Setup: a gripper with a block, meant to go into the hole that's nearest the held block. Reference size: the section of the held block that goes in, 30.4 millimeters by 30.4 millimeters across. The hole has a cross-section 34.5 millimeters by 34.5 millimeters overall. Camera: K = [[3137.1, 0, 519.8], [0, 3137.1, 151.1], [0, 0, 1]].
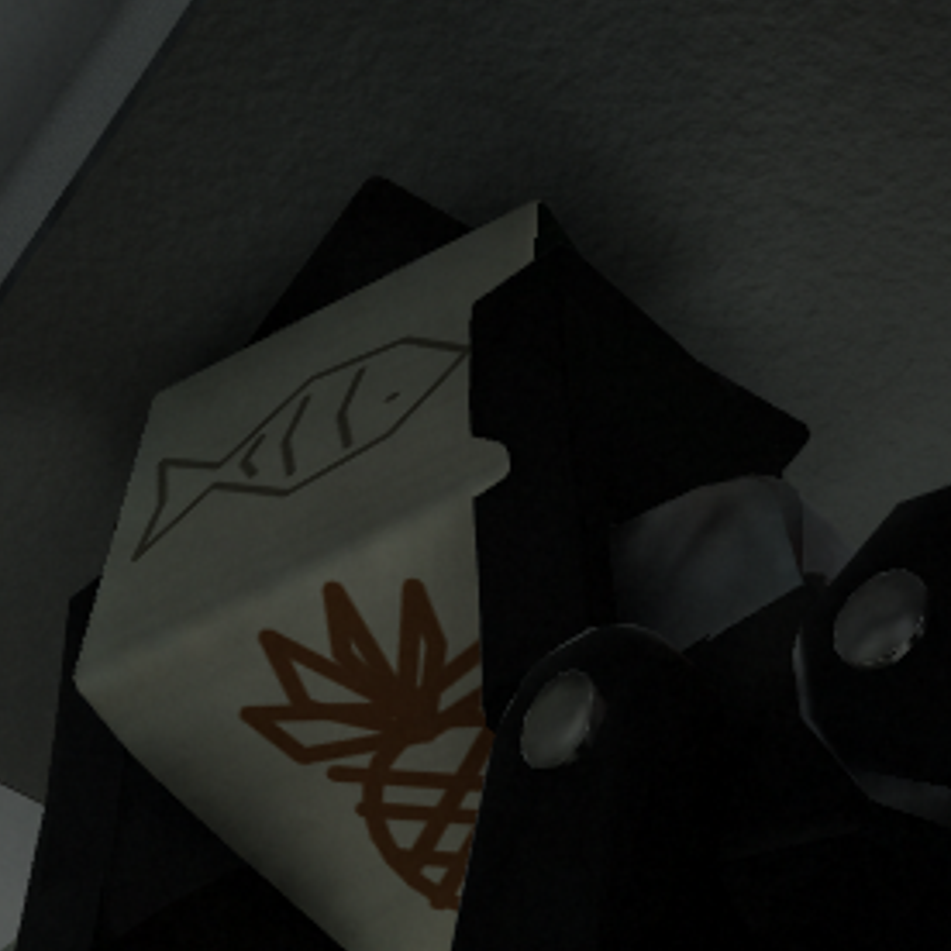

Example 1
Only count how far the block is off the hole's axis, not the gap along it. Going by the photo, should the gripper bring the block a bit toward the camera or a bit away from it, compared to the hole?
A bit away from the camera, 2 mm.
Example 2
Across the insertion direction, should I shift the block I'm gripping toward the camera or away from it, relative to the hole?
I should shift it away from the camera.
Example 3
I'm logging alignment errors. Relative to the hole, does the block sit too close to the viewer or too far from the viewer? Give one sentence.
It sits too close to the viewer.
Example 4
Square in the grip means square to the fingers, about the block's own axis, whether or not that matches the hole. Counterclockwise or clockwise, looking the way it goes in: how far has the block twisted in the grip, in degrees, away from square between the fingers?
clockwise, 8 degrees
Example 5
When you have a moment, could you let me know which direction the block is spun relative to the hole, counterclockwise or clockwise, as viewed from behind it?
Clockwise
